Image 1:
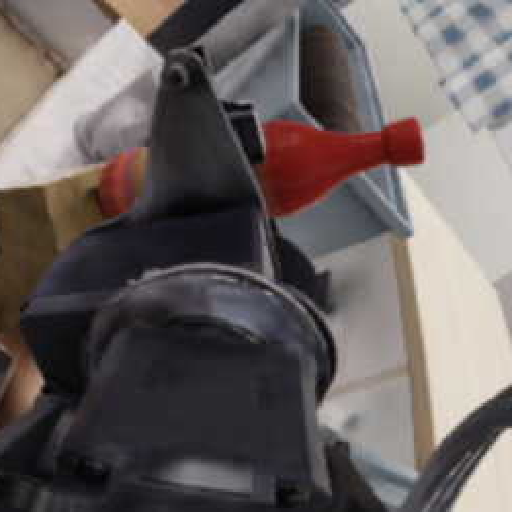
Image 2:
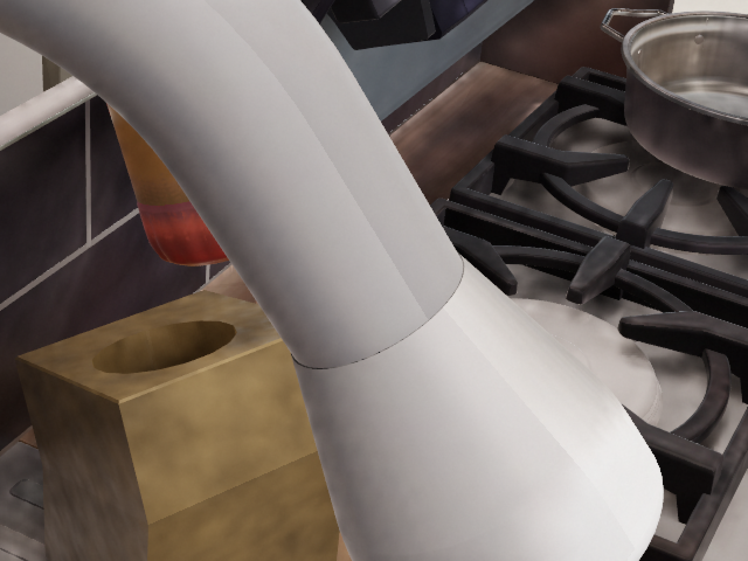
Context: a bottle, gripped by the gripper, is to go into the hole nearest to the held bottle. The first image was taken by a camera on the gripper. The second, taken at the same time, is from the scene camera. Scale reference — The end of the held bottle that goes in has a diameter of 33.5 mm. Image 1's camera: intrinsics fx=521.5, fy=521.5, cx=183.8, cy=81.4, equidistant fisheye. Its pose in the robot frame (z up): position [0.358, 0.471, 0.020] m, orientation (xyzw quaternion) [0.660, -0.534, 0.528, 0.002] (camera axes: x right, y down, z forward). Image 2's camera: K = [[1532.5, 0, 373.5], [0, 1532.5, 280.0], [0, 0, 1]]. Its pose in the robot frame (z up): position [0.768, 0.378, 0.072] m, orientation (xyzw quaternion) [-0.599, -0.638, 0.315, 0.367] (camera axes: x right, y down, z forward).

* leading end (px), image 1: [117, 196]
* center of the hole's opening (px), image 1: [102, 224]
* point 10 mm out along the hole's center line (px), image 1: [120, 223]
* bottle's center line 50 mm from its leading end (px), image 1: [238, 176]
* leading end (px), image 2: [227, 245]
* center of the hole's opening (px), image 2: [164, 346]
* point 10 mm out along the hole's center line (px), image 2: [155, 306]
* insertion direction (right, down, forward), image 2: [0.18, 0.95, 0.27]
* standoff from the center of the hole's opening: 22.1 mm
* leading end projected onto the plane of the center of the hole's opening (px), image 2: [247, 336]
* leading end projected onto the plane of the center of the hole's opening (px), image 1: [74, 200]
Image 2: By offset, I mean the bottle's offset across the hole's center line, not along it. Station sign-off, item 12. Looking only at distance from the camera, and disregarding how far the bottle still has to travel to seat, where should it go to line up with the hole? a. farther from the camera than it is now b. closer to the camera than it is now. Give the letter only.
a
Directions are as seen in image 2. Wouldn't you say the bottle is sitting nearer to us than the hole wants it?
Yes
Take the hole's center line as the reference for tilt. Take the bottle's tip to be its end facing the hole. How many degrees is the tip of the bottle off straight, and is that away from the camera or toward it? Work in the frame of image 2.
3°, away from the camera
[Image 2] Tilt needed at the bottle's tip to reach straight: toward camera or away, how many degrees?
Toward, 3°
